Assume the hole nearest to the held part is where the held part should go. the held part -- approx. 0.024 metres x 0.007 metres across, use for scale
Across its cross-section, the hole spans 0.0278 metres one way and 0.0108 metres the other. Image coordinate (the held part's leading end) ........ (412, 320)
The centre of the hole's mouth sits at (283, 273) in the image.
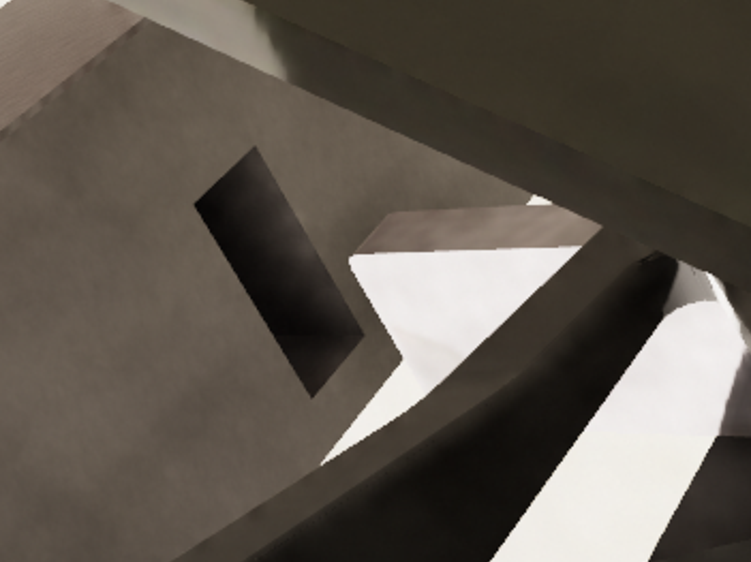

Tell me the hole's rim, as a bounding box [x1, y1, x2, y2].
[193, 145, 365, 399]
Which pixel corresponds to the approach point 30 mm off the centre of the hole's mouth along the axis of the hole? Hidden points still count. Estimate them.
(490, 266)
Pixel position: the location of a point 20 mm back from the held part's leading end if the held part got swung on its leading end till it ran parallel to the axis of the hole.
(560, 318)
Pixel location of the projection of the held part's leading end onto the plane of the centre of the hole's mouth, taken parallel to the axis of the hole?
(298, 322)
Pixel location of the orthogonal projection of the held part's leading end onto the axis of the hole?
(397, 269)
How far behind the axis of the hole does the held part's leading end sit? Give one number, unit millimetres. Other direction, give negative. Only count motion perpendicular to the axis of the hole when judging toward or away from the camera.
2
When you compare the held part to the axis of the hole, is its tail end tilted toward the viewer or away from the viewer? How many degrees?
toward, 1°
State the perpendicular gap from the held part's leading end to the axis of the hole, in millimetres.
6 mm
